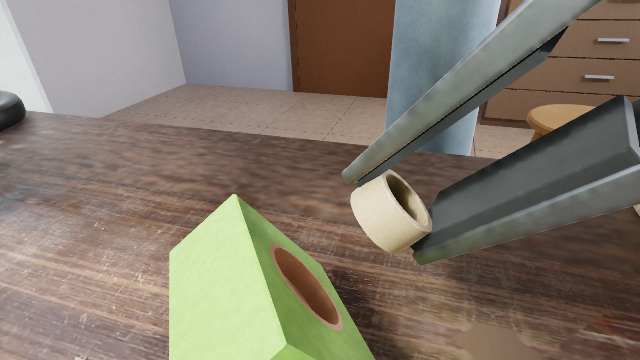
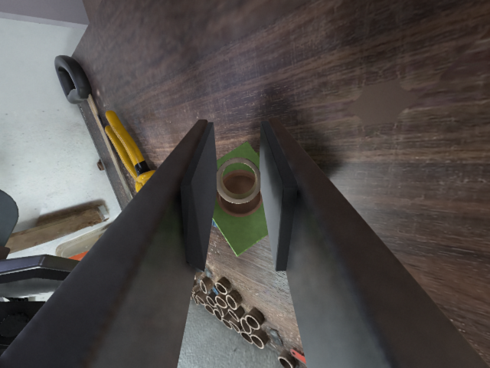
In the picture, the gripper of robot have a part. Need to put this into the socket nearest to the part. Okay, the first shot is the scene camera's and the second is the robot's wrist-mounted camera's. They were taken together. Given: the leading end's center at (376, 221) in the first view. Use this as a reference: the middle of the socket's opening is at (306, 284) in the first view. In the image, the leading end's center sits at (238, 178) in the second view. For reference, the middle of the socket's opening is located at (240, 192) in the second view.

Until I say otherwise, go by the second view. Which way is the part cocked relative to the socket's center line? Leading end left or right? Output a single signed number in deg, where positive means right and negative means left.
-1
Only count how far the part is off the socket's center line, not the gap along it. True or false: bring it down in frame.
True
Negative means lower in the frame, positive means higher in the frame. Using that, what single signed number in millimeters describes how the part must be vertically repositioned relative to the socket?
-1.6 mm
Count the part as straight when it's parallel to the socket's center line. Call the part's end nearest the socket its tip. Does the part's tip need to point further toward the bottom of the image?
Yes
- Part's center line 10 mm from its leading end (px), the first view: (404, 200)
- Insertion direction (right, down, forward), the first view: [-0.74, 0.67, 0.02]
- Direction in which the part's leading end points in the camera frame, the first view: [-0.68, 0.60, 0.43]
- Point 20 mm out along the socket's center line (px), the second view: (238, 184)
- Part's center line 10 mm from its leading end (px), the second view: (238, 180)
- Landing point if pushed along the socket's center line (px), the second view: (240, 190)
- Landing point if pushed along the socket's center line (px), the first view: (307, 282)
